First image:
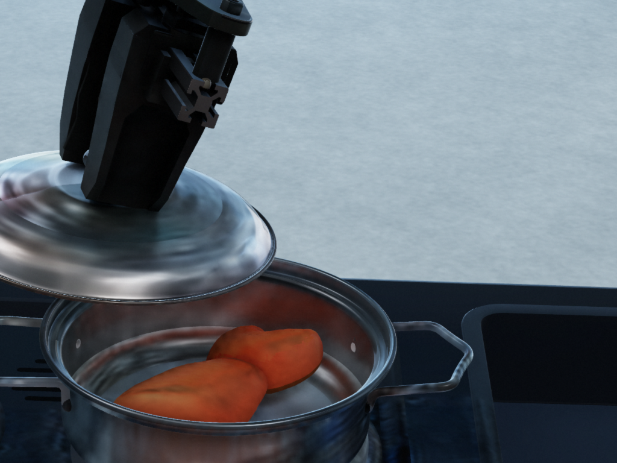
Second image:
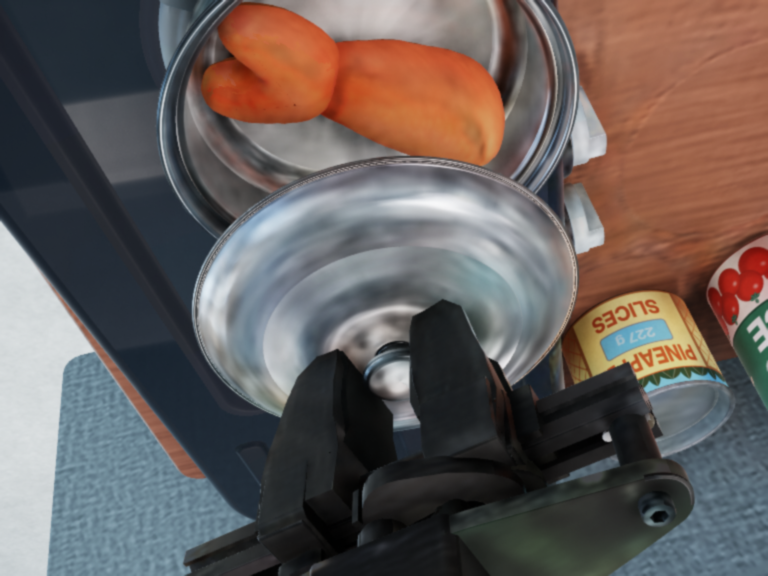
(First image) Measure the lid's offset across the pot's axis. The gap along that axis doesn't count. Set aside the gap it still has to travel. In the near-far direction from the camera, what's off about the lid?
It's too far from the camera.

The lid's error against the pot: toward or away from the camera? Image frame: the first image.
Away

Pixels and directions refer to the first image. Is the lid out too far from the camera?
Yes

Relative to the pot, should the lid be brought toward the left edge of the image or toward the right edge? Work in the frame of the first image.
It should be brought toward the right edge.

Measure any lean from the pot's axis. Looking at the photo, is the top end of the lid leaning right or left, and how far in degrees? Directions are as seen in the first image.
Right, 5°

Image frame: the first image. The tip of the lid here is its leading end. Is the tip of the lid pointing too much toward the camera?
Yes

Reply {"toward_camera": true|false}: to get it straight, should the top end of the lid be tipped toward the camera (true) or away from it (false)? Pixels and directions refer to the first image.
{"toward_camera": true}

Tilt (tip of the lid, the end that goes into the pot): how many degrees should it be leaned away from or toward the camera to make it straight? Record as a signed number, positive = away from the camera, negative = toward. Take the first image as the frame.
2°
